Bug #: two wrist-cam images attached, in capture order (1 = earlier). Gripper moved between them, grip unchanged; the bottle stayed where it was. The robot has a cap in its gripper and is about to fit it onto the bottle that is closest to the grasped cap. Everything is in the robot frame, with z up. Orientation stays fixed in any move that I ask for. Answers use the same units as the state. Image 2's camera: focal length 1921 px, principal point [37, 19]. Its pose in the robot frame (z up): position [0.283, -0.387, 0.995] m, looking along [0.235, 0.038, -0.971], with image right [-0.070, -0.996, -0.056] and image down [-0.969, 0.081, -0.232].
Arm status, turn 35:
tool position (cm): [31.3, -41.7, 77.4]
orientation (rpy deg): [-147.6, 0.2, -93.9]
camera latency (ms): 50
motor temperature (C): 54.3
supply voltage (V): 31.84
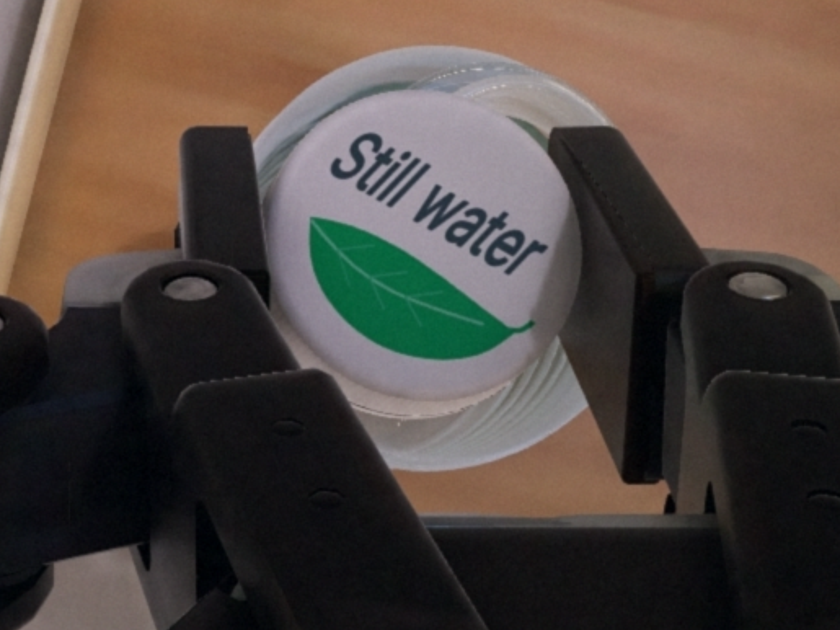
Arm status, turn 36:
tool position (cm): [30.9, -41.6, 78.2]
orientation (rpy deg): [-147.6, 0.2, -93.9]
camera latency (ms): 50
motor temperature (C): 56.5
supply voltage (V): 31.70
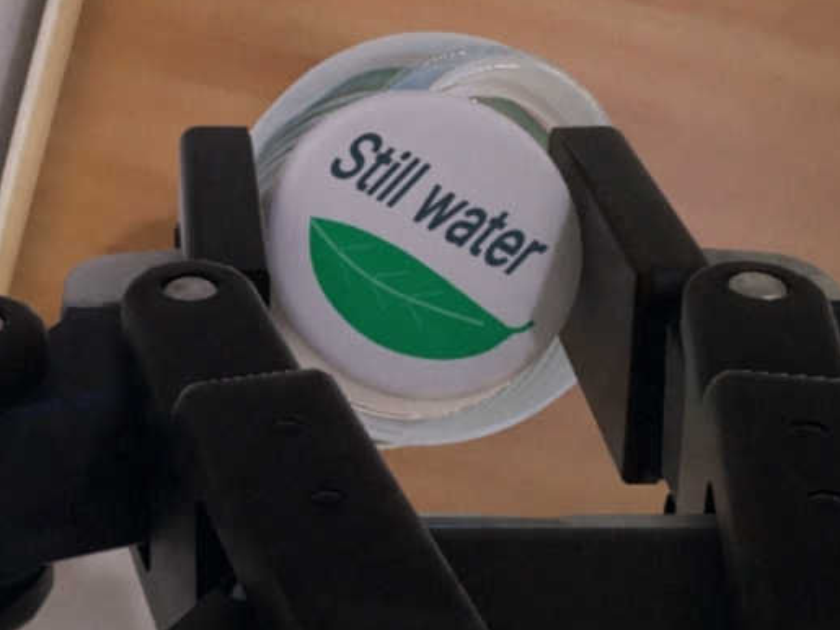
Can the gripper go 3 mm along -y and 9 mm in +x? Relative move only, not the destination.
[0.9, -0.3, 0.0]
